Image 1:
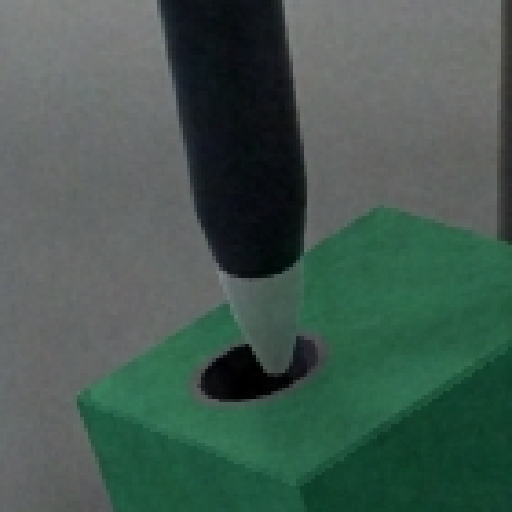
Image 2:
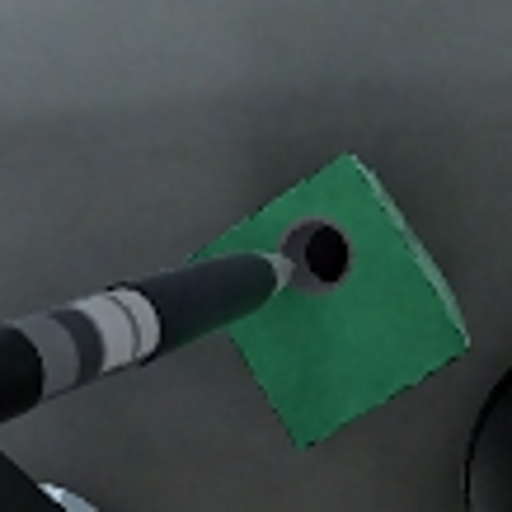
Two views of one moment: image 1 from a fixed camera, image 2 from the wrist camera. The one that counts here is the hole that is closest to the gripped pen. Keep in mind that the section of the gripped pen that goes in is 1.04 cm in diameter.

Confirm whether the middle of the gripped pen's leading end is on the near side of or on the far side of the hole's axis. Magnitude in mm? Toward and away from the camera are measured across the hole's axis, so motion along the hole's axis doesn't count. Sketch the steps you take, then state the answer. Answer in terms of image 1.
Leading end at (276, 365), hole at (259, 368)
Gap along the axis ≈ 2.0 mm
Pushed straight in, it lands at (282, 384)
Its miss has a component of 22.4 px to the near side
Scale that way ≈ 4.88 px/mm
Offset = 22.4 / 4.88 = 4.6 mm
Final answer: near side, 4.6 mm

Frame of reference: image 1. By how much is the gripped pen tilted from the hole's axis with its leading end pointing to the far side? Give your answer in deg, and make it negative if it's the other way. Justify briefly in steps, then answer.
If it were straight, the gripped pen would be seen about 63° from end-on
It's seen about 49° from end-on
Its tail end leans 63 - 49 = 14° to the near side, so its leading end points to the far side
Final answer: 14

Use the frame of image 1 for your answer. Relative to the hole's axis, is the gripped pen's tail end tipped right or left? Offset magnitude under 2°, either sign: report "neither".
right
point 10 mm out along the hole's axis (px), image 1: (229, 276)
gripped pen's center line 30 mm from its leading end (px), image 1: (236, 109)
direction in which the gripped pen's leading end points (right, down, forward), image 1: [0.14, 0.76, 0.63]
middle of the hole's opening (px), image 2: (315, 255)
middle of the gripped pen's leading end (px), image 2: (287, 265)
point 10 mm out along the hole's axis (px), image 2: (307, 256)
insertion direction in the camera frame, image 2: [0.38, -0.06, 0.92]
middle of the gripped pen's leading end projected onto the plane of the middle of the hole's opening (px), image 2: (289, 265)
